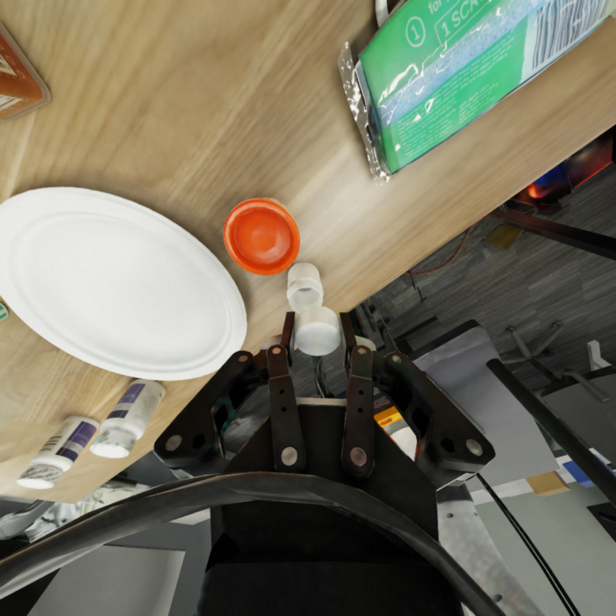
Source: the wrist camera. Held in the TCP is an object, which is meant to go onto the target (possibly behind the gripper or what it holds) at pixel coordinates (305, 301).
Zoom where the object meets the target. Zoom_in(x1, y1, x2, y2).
zoom_in(270, 270, 370, 370)
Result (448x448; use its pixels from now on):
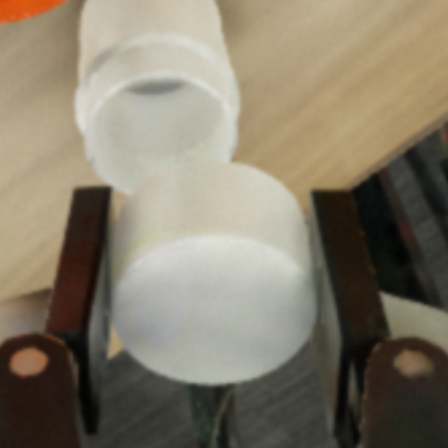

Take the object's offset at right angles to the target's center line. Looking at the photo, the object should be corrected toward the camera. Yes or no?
Yes

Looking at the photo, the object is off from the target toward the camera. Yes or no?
No

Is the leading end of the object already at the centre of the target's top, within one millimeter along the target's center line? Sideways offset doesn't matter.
No

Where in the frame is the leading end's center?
(210, 236)

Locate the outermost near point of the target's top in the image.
(152, 72)

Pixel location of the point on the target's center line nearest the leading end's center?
(167, 225)

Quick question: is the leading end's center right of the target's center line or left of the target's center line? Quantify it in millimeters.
7 mm right

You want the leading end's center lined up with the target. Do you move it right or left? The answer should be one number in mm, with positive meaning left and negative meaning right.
7

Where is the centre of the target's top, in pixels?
(160, 139)

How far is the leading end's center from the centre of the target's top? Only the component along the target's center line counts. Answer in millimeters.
26 mm

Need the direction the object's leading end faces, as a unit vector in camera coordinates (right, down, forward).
[0.01, -0.60, 0.80]

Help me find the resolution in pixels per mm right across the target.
5.2

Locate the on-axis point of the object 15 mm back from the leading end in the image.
(212, 297)

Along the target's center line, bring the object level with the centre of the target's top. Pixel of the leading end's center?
(198, 150)

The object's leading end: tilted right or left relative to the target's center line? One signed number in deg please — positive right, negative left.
4
